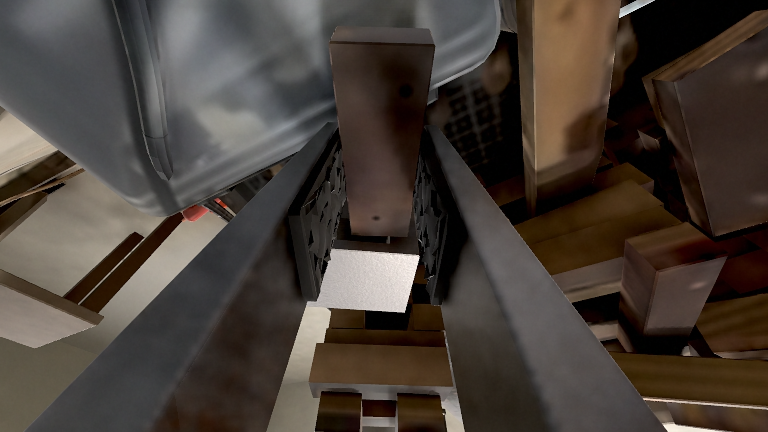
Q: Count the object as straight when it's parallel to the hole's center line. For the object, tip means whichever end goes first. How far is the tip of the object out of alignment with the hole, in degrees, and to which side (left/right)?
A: 4 degrees, right
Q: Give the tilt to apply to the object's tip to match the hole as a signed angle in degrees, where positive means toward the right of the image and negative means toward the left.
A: -4°
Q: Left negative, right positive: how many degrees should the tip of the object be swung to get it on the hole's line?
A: -4°
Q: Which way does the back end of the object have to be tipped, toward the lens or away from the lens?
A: Away from the lens
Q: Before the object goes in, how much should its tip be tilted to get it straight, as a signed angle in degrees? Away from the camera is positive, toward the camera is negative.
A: -9°
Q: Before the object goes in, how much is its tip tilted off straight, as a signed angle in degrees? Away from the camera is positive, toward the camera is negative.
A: +9°
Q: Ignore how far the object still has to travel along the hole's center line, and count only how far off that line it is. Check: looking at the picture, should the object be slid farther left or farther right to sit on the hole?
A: Farther left
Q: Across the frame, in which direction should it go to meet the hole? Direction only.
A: left
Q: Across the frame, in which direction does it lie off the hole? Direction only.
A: right
